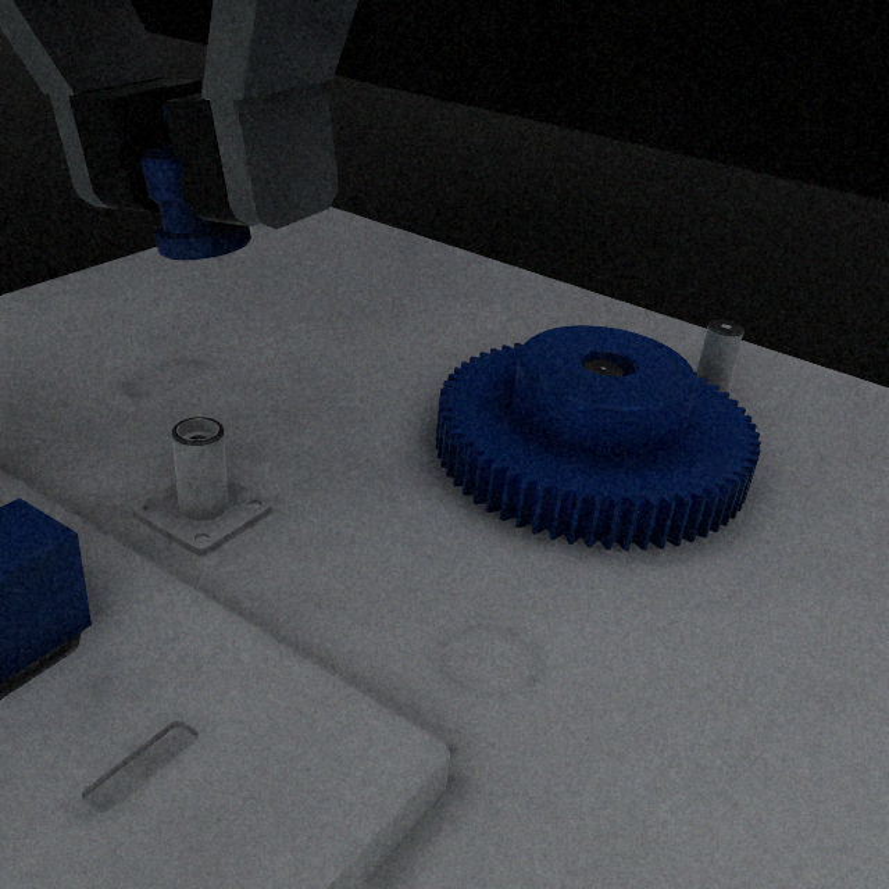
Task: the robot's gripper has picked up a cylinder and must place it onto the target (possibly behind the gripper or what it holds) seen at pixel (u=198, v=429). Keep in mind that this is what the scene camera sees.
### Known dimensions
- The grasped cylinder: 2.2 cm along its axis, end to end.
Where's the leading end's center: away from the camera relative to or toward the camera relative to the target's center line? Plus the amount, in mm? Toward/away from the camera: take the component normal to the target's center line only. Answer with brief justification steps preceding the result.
Leading end at (205, 247), target at (198, 429)
Gap along the axis ≈ 27.2 mm
Pushed straight on, it lands at (213, 397)
Its miss has a component of 31.3 px away from the camera
Scale that way ≈ 3.01 px/mm
Offset = 31.3 / 3.01 = 10.4 mm
So: Away, 10.4 mm
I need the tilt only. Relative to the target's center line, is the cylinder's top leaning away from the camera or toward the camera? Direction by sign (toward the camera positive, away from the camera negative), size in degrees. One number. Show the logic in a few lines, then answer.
If it were straight, the cylinder would be seen about 69° from end-on
It's seen about 75° from end-on
Its top leans 75 - 69 = 6° away from the camera, so its leading end points toward the camera
So: -6
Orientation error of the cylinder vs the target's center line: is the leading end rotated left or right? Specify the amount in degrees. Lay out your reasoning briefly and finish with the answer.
Leading end at (205, 247)
10 mm back along its center line: (192, 183)
If it were straight, that would be at (202, 184)
The difference has a component of 10.2 px left
At about 6.76 px/mm, that's 10.2 / 6.76 = 1.5 mm
Its top leans asin(1.5 / 10) = 9° that way, so its leading end points right
So: Right, 9°
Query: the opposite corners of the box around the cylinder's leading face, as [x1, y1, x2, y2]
[159, 233, 251, 261]
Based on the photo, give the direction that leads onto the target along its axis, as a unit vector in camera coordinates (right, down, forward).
[-0.08, 0.84, 0.53]
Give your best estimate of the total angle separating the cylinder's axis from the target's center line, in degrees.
10°
